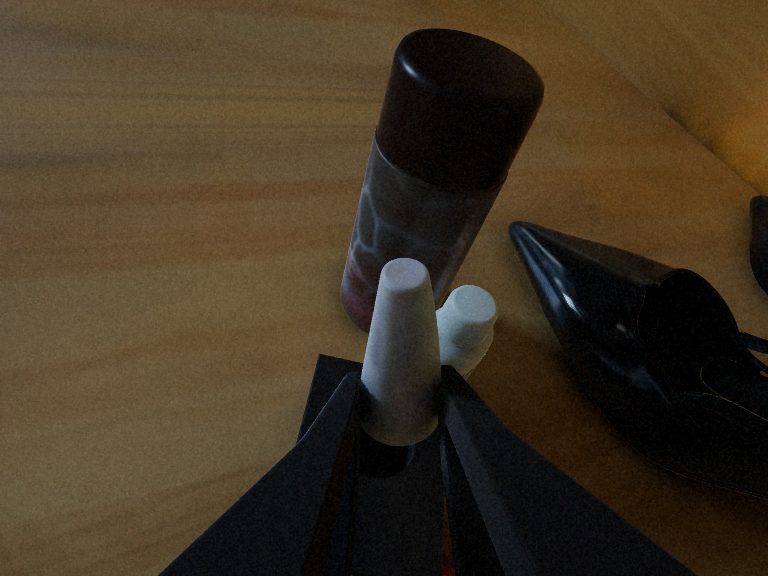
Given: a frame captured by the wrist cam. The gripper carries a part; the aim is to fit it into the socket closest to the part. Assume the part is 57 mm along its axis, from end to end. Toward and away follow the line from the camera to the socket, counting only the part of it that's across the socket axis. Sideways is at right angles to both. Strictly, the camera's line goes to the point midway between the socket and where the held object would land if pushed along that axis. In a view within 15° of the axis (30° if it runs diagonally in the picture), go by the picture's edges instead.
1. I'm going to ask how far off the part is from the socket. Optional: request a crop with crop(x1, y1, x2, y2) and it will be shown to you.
crop(280, 240, 580, 540)
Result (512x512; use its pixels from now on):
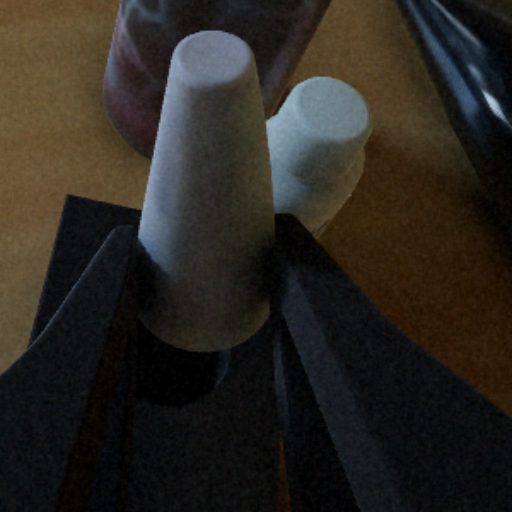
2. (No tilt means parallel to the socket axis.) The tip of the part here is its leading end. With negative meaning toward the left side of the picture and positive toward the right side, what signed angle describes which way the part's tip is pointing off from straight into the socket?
+11°
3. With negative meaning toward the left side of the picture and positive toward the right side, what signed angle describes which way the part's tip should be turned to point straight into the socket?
-11°
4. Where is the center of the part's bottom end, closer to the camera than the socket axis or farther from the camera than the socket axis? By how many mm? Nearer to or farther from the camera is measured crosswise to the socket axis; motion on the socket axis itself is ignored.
farther, 2.3 mm
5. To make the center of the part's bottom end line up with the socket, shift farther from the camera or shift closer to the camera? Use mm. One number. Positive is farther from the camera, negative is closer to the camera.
-2.3
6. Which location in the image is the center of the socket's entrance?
x=166, y=341
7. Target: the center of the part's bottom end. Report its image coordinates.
x=202, y=287
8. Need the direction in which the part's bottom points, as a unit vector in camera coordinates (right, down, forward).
[0.00, 0.64, 0.76]
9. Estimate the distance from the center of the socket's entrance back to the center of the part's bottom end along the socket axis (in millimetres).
20.6 mm
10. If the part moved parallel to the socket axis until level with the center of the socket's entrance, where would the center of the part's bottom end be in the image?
x=176, y=333
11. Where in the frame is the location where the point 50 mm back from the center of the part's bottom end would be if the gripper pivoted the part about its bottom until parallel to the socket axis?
x=304, y=108
